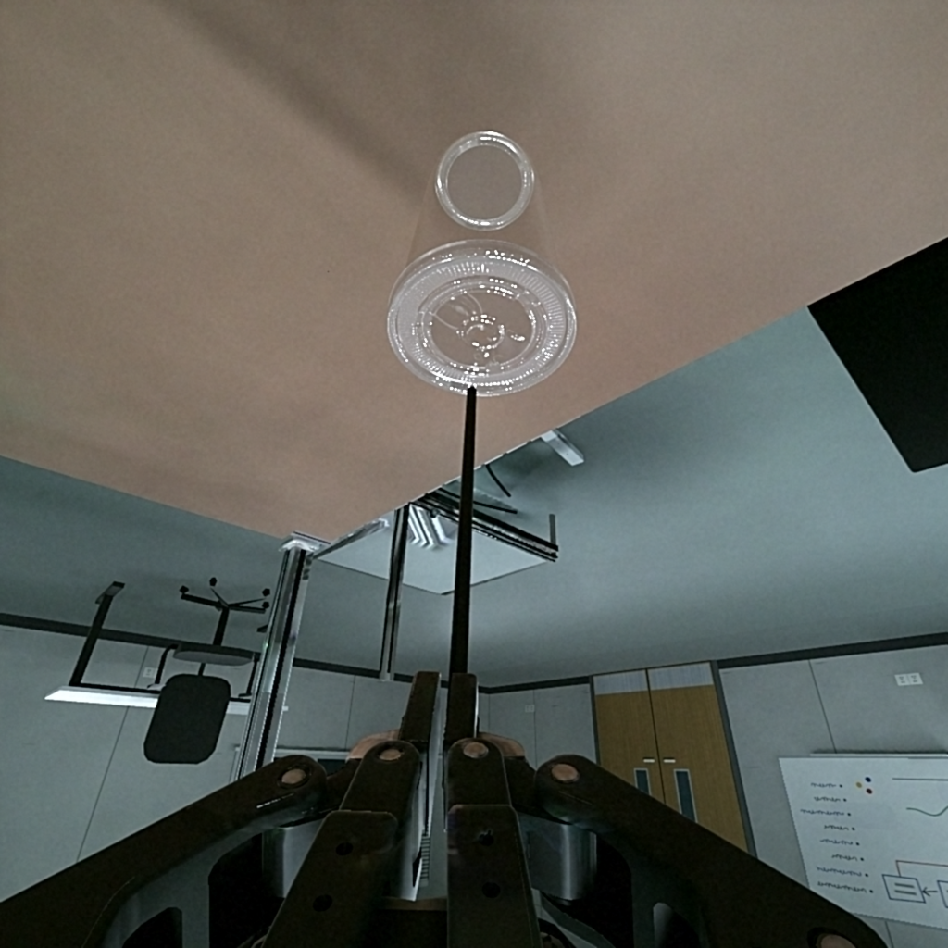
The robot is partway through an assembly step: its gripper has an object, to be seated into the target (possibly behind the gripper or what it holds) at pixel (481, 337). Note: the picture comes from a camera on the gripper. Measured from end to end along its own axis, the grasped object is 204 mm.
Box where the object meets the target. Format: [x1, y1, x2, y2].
[260, 190, 610, 540]
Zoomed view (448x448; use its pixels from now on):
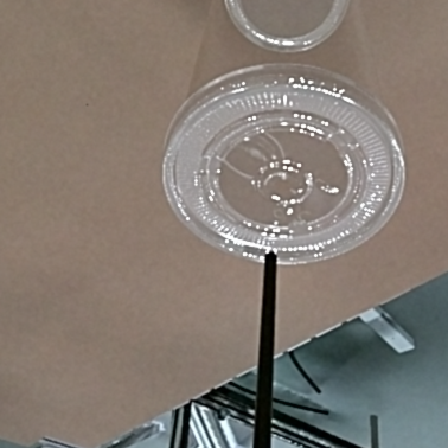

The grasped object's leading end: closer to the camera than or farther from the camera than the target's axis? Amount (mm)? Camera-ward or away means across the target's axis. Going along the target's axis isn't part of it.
28.3 mm farther

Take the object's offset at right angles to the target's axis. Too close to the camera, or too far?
Too far.

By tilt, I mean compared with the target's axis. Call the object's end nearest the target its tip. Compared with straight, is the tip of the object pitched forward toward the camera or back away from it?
The tip is pitched back away from the camera.

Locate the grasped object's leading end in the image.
(270, 257)

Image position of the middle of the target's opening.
(282, 189)

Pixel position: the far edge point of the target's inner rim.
(280, 259)

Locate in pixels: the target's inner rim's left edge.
(173, 186)

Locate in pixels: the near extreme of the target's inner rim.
(286, 95)

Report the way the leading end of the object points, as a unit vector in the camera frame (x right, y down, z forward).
[0.02, -0.63, 0.78]

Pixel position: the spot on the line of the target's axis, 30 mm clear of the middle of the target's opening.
(281, 244)

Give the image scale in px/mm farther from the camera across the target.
1.8

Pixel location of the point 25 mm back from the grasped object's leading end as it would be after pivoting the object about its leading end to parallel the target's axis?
(269, 303)

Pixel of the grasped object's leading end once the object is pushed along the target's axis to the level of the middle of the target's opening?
(271, 234)
